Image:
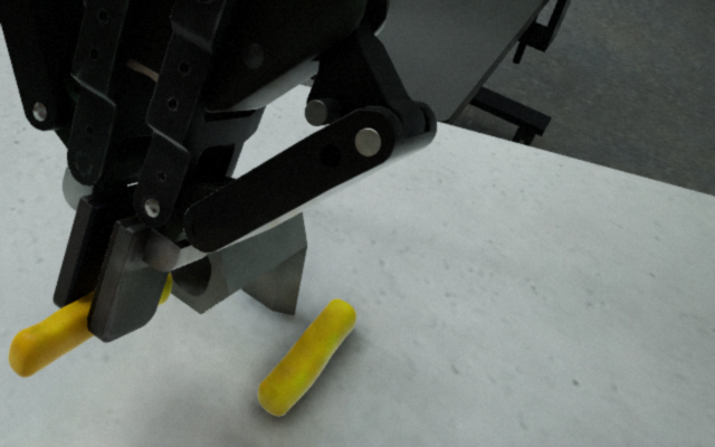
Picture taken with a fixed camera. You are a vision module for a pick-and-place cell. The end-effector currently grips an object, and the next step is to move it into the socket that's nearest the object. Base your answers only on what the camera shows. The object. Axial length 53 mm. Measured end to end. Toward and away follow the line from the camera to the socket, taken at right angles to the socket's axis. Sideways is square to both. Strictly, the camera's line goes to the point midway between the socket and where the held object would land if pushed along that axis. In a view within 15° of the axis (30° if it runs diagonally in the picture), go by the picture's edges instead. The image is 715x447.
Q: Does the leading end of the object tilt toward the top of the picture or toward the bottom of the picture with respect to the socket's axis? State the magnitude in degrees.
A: down, 1°
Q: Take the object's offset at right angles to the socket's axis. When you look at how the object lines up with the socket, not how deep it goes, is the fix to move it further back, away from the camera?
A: No
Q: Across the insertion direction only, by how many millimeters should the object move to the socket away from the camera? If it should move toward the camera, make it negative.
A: -9.3 mm
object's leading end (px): (163, 280)
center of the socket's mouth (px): (190, 268)
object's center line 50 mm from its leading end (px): (26, 352)
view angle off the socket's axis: 48°
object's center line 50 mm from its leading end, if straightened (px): (27, 355)
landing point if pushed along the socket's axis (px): (171, 275)
